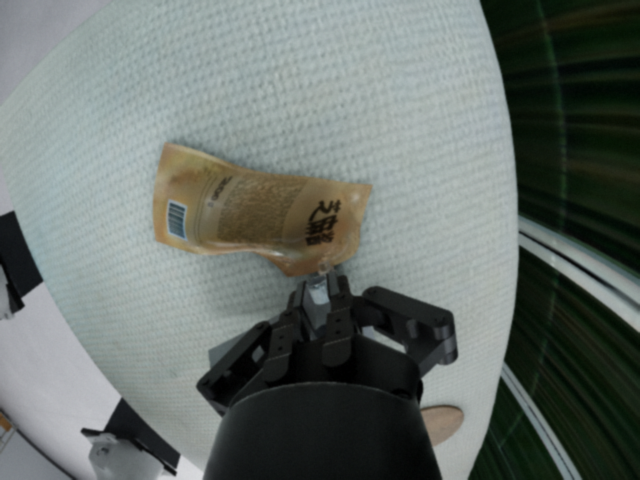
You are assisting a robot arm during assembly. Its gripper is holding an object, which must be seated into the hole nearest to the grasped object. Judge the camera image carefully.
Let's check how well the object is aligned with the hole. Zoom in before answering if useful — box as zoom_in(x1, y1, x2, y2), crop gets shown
zoom_in(290, 240, 390, 340)
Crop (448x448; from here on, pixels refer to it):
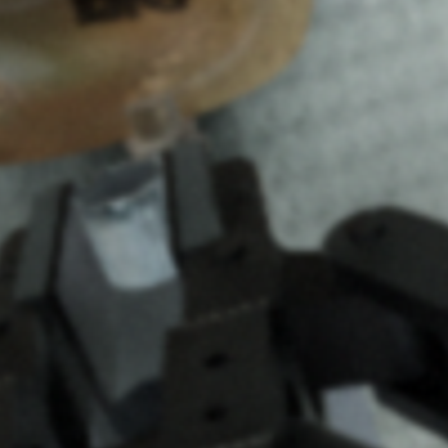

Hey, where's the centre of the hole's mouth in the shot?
(155, 407)

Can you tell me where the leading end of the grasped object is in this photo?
(154, 266)

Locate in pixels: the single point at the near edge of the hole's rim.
(166, 436)

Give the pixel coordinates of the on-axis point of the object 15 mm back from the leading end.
(121, 186)

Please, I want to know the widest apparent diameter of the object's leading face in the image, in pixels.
94 px

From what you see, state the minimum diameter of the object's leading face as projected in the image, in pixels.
40 px

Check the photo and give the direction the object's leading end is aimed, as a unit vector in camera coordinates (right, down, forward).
[0.35, 0.91, 0.23]

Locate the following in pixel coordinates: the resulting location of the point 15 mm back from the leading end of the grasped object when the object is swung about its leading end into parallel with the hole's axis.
(123, 191)

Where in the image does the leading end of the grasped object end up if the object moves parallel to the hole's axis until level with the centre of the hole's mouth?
(204, 386)

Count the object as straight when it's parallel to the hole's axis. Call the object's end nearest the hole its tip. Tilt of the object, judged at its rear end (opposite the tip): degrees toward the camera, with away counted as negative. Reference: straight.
-6.8°

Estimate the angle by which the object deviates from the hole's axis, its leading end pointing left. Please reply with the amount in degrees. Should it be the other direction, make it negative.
0.1
